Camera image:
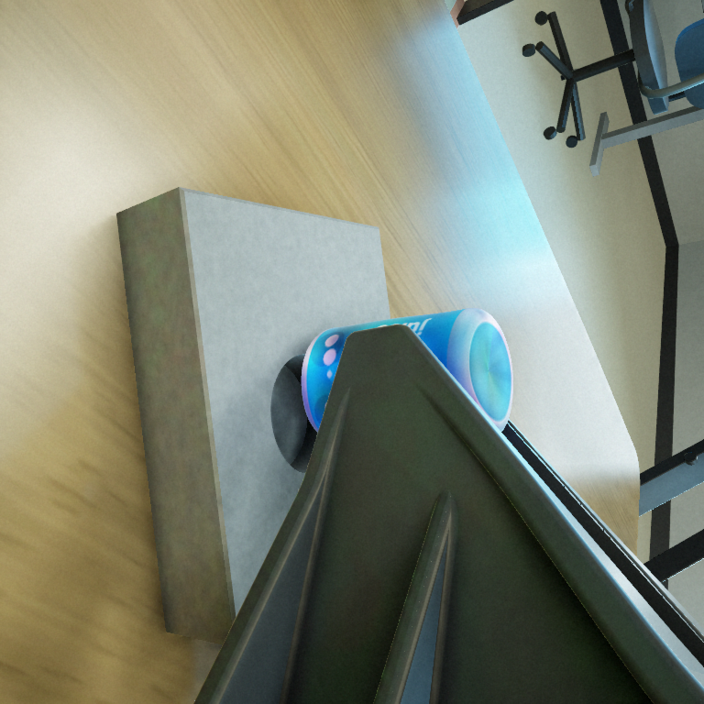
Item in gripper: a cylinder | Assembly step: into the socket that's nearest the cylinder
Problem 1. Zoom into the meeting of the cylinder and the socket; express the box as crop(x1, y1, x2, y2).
crop(270, 220, 580, 530)
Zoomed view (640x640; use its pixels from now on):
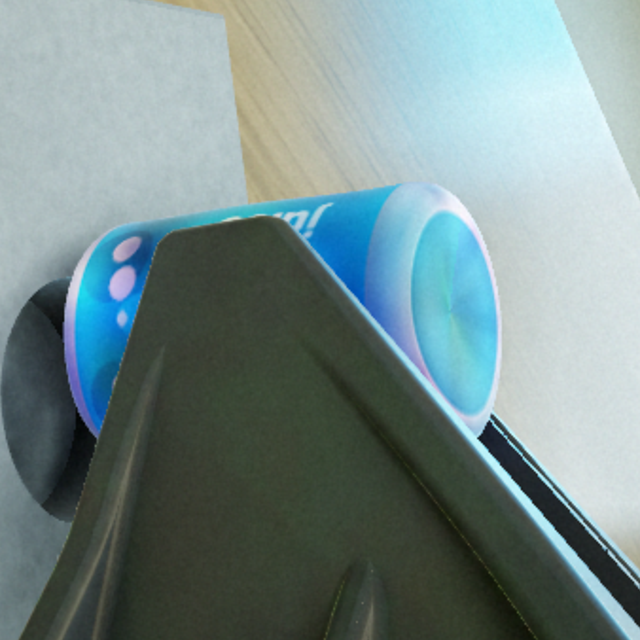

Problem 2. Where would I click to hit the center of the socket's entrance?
(84, 399)

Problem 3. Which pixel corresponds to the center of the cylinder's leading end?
(120, 343)

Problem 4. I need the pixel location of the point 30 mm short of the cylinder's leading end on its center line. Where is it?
(405, 320)

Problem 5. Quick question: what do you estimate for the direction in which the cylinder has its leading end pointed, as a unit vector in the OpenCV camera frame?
[-0.80, 0.10, 0.59]

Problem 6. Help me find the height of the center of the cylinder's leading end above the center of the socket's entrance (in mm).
3.3 mm

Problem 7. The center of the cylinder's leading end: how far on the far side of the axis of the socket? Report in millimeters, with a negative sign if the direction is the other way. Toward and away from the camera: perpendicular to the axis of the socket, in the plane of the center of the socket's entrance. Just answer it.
2.3

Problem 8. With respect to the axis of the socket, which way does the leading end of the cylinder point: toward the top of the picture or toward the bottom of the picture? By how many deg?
Up, 1 degree

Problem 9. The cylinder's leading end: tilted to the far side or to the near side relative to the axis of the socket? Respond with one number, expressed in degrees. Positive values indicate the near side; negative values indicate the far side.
0
